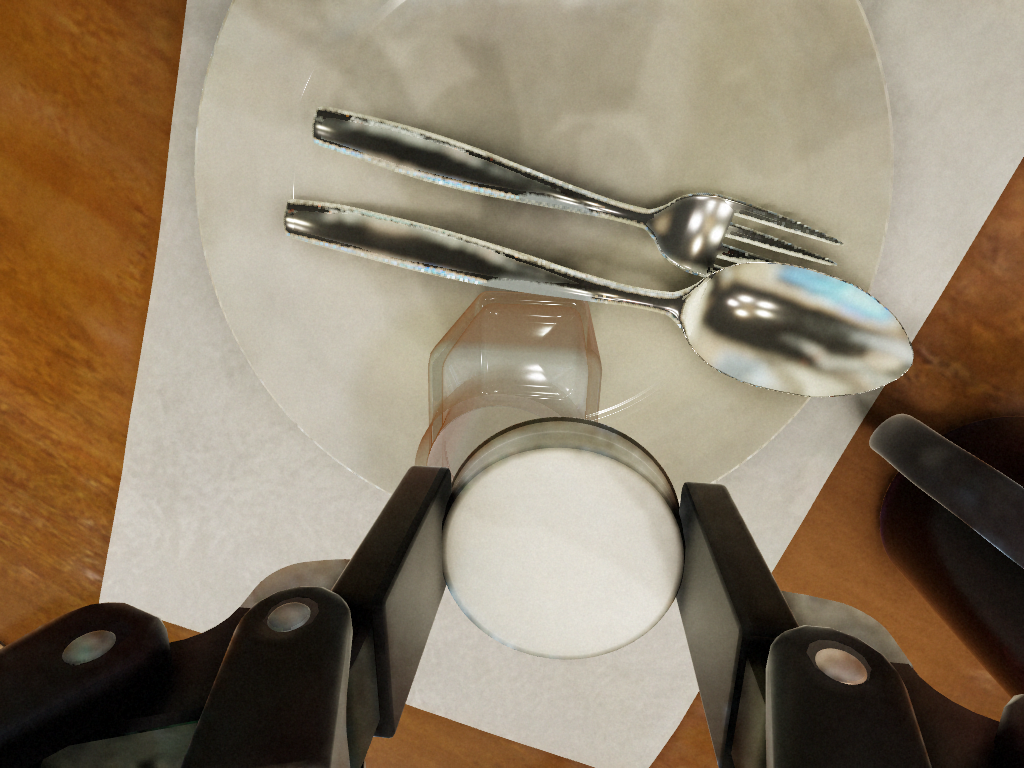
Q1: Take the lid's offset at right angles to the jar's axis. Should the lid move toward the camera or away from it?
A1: toward
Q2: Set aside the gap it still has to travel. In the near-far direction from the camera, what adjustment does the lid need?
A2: Move it nearer the camera.
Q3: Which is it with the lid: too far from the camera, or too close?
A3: Too far from the camera, 1.3 mm.
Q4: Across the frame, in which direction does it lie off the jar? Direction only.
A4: right
